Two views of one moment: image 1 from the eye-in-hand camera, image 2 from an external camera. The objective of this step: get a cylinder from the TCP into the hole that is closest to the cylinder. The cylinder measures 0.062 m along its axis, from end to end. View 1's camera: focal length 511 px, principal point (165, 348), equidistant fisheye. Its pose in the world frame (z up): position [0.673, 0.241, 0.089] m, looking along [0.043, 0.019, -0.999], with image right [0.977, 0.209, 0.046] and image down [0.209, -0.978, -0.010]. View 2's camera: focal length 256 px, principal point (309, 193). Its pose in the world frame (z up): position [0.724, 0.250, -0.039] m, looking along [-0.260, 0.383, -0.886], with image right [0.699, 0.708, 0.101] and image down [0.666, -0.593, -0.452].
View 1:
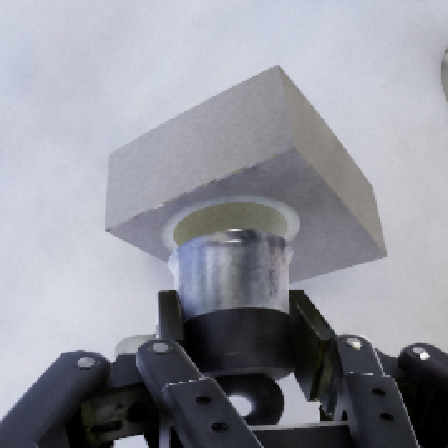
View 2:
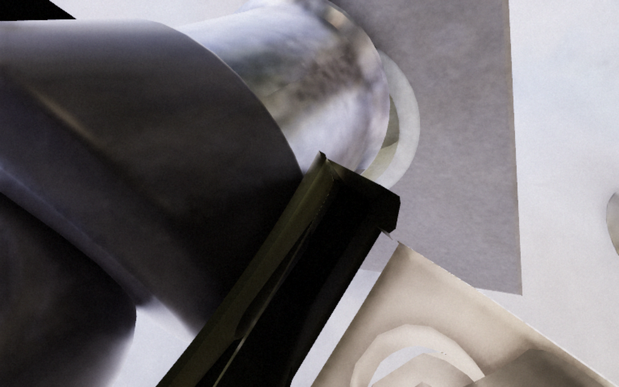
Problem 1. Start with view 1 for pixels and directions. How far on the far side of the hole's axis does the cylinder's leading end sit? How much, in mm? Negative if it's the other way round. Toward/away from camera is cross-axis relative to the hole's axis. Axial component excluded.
-13

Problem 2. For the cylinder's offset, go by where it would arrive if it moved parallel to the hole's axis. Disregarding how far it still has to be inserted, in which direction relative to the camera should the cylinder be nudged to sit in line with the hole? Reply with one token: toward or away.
away

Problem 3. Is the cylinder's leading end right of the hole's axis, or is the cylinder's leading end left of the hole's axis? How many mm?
left, 1 mm
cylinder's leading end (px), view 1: (230, 259)
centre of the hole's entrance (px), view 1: (230, 232)
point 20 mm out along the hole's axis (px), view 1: (233, 280)
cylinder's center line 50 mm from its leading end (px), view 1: (238, 405)
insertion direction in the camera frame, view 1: [-0.01, -0.96, 0.29]
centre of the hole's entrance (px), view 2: (322, 132)
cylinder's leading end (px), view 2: (288, 111)
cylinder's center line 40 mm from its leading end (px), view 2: (88, 239)
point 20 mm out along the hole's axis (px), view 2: (283, 166)
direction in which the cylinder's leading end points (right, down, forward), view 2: [0.50, -0.56, 0.66]
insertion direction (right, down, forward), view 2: [0.50, -0.56, 0.66]
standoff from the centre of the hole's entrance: 18 mm
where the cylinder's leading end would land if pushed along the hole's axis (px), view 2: (326, 88)
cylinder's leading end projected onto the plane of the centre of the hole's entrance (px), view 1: (227, 215)
